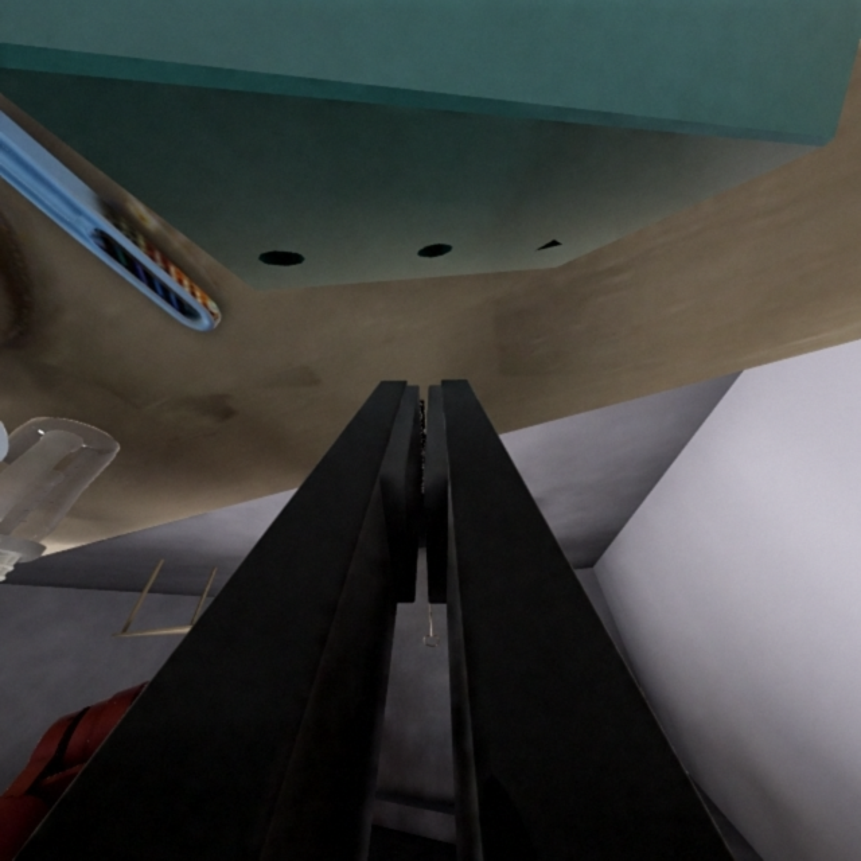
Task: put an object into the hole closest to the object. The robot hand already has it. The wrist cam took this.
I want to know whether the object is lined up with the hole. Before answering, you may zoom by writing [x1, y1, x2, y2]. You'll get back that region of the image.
[230, 150, 550, 470]
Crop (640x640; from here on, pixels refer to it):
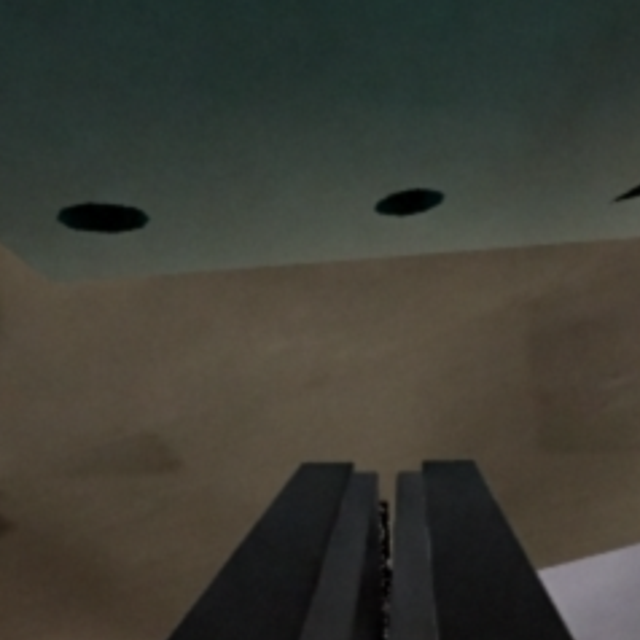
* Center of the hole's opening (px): x=409, y=203
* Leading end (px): x=384, y=500
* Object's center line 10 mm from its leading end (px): x=386, y=569
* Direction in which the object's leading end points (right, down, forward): [-0.02, -0.85, -0.53]
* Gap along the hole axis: 30.3 mm
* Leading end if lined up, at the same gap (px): x=443, y=491
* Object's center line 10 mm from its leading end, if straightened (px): x=396, y=577
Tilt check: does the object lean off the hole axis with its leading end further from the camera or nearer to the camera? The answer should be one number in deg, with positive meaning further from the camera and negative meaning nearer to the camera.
-14
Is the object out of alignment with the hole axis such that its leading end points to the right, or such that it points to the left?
Right
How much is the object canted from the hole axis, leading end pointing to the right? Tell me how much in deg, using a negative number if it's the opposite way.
+7
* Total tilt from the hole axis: 16 deg
